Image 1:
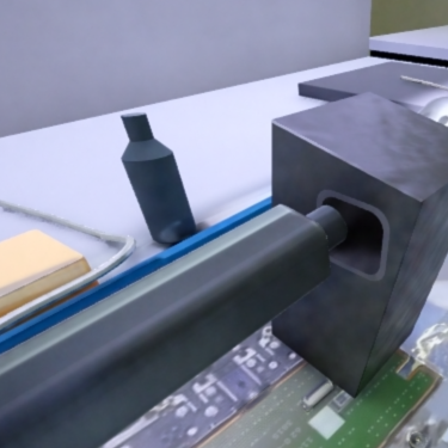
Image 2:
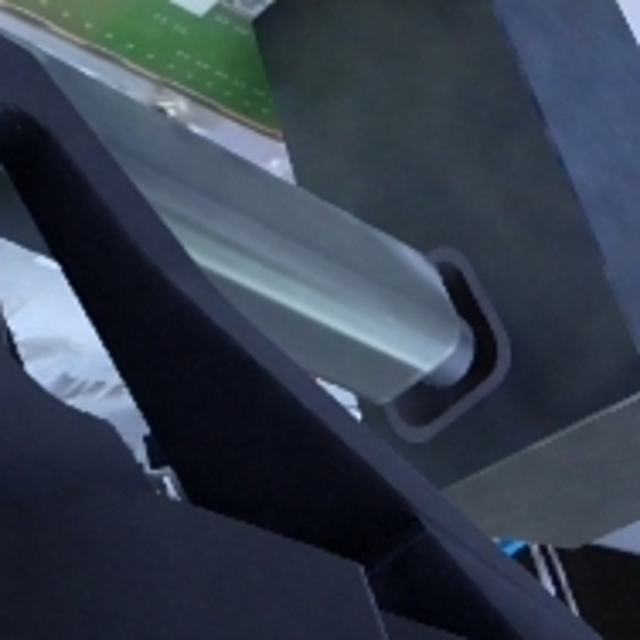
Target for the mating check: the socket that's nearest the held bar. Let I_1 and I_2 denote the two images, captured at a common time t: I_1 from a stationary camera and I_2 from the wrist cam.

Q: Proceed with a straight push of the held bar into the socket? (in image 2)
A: No. Tilt the held bar's back end 8° toward the bottom of the picture, pivoting on its leading end. Move the held bar 5.0 mm further from the camera. Then push it straight in.
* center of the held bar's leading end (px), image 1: (333, 223)
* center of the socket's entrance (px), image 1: (350, 236)
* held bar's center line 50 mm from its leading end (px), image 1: (130, 352)
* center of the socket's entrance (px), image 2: (429, 343)
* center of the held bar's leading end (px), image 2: (444, 350)
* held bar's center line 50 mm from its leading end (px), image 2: (175, 218)
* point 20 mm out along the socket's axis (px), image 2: (329, 316)
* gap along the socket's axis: 2.8 mm
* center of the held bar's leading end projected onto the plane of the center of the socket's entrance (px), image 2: (458, 354)
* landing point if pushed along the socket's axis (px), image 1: (340, 219)
